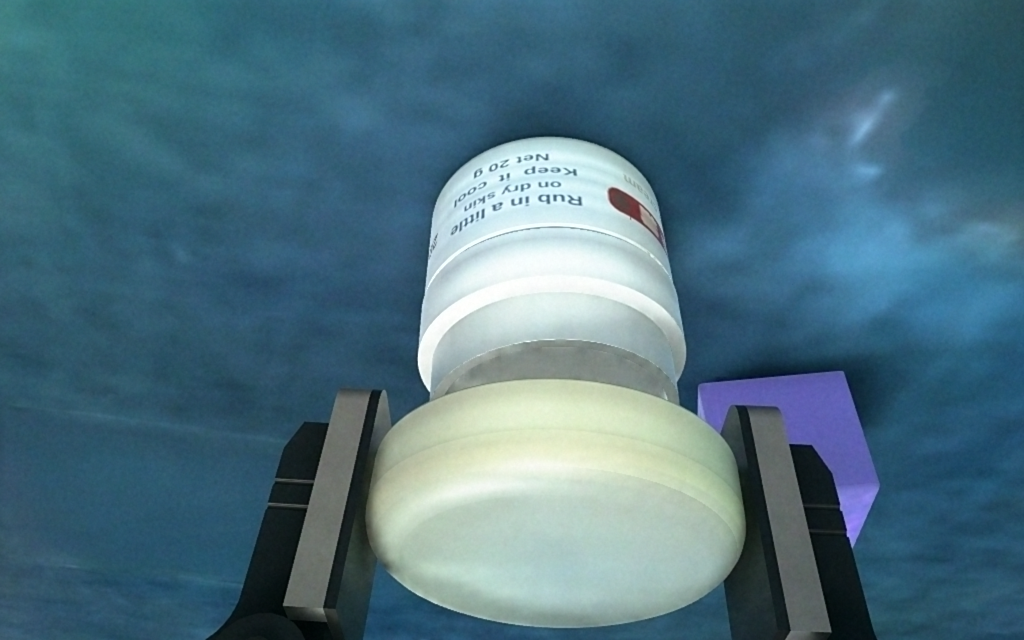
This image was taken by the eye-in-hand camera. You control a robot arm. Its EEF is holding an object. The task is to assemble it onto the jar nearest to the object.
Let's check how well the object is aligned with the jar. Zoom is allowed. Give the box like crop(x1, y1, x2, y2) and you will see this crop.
crop(270, 100, 790, 620)
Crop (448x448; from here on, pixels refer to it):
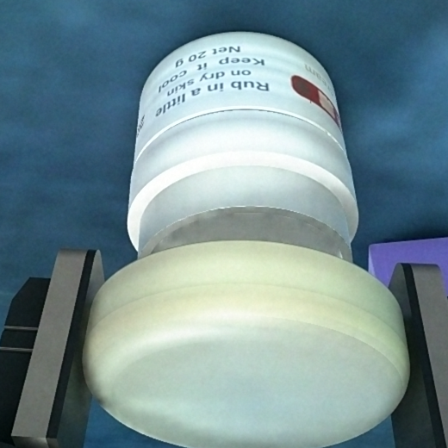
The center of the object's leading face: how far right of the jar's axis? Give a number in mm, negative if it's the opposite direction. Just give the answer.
-0.4
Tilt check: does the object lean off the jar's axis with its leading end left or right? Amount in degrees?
right, 3°
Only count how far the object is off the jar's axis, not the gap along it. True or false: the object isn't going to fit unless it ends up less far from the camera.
False
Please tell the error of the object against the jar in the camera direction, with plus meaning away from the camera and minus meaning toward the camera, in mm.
-9.4 mm
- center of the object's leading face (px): (244, 328)
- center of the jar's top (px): (244, 272)
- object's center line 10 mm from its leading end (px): (243, 380)
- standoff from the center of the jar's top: 18.0 mm
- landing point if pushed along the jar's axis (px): (241, 246)
